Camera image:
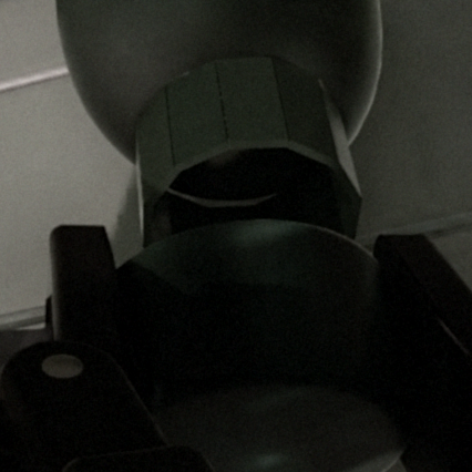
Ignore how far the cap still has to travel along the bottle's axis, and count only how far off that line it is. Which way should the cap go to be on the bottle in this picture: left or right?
right

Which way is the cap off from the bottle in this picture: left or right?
left

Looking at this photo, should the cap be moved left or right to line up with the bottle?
It should be moved right.

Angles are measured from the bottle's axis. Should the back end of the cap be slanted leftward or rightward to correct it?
It should be slanted rightward.

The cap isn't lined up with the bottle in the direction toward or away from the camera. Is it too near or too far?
Too near

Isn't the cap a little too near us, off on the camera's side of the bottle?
Yes

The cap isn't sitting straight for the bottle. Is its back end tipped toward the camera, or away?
Away

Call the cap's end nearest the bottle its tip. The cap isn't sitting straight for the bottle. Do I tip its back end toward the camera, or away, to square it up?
Toward
